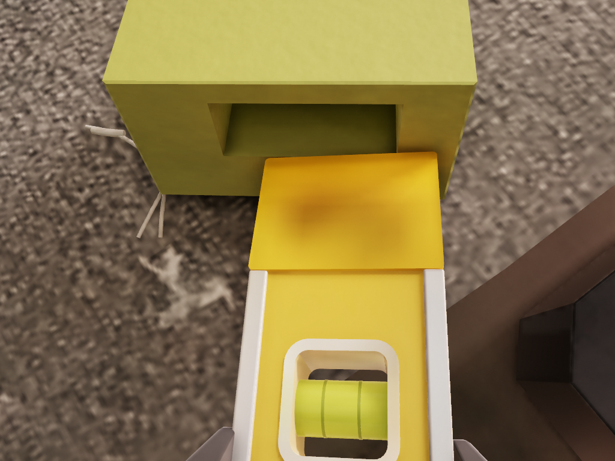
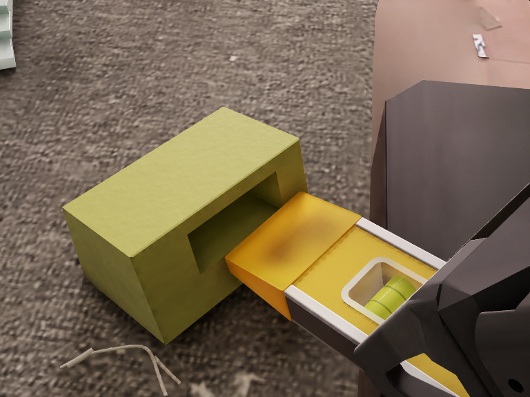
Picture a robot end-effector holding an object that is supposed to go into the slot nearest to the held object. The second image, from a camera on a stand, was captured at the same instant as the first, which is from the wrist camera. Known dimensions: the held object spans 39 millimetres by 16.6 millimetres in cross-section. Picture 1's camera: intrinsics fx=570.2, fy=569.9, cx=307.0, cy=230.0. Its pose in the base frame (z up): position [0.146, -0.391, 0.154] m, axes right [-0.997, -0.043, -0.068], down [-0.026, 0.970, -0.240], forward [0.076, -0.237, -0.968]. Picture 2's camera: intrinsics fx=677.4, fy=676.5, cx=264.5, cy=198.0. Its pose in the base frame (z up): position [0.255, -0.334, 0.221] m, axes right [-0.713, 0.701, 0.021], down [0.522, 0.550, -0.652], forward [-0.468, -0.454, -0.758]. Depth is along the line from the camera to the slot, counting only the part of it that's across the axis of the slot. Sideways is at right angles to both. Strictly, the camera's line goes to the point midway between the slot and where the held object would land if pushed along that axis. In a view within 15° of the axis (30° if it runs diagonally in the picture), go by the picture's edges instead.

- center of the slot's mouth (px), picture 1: [306, 132]
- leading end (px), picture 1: [350, 163]
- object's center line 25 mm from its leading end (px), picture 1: [347, 262]
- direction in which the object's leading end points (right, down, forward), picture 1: [0.06, -0.90, 0.44]
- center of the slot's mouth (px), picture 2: [238, 221]
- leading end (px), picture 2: [265, 230]
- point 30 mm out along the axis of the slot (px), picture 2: [300, 257]
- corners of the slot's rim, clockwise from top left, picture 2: [187, 234], [275, 171], [283, 210], [200, 274]
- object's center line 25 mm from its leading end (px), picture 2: [316, 261]
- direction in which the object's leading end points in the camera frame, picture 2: [-0.69, -0.40, 0.60]
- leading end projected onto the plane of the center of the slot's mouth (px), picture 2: [264, 229]
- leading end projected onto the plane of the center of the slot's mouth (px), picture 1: [350, 161]
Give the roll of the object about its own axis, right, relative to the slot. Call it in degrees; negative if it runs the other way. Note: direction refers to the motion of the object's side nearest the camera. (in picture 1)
-5
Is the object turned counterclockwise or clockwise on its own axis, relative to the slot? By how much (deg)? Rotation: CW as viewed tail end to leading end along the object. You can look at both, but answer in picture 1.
5 degrees counterclockwise
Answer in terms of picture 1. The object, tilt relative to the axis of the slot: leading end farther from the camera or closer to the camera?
closer
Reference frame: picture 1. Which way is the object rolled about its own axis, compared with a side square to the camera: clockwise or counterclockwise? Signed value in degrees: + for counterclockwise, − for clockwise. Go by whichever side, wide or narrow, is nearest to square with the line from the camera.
+6
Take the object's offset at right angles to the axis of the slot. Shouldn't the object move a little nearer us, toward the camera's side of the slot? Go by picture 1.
Yes
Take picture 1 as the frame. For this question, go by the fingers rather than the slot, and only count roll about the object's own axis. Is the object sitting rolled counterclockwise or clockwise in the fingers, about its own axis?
counterclockwise
